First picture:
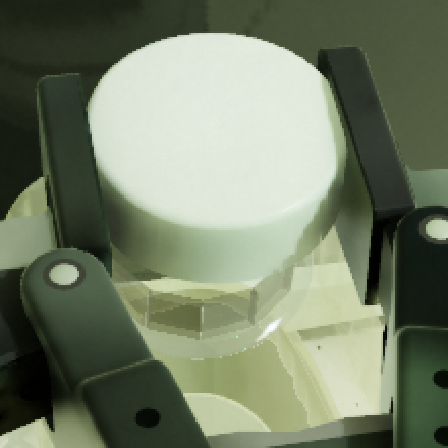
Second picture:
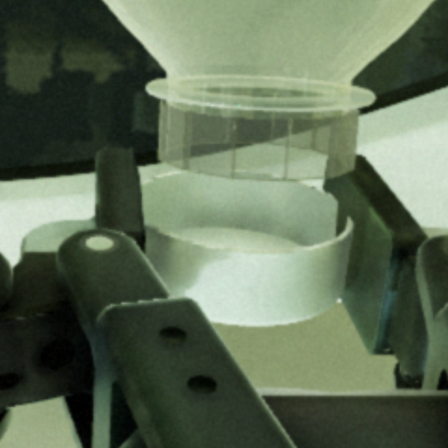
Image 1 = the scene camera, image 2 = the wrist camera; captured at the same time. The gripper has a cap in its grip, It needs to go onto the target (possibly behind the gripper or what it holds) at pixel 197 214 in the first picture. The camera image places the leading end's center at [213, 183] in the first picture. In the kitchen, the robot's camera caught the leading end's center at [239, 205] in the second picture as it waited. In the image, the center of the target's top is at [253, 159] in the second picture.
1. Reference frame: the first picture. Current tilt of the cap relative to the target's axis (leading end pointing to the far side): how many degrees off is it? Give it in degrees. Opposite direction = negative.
-7

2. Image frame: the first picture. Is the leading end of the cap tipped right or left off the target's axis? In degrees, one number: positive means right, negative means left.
1

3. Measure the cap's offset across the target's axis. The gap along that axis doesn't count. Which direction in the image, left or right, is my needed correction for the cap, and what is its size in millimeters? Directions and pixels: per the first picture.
Left, 2.1 mm

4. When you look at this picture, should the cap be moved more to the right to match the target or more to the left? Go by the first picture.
left
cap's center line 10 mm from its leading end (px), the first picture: [215, 139]
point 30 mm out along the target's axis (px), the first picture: [205, 101]
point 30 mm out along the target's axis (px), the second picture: [243, 317]
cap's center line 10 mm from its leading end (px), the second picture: [234, 255]
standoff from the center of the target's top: 8.6 mm
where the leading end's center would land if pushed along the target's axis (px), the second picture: [241, 159]
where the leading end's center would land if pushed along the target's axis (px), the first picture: [211, 213]

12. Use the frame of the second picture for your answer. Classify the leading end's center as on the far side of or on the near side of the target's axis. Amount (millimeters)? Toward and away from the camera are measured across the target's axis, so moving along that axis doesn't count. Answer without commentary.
near side, 0.5 mm
